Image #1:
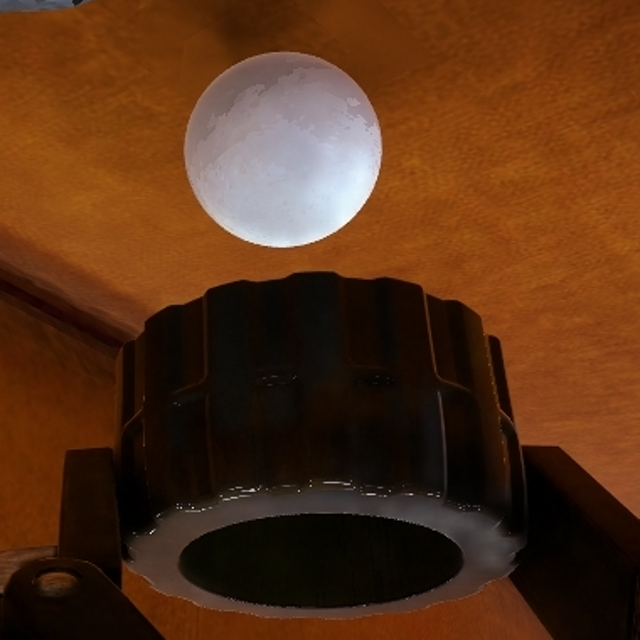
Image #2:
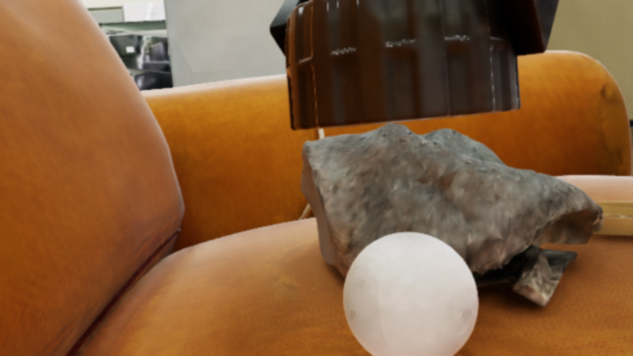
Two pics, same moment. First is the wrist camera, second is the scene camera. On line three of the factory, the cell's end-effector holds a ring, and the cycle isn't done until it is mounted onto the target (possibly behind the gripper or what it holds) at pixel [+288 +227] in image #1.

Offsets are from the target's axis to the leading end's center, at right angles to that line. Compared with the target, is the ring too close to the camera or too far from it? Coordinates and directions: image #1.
Too close
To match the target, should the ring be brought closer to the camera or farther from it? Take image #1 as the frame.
Farther
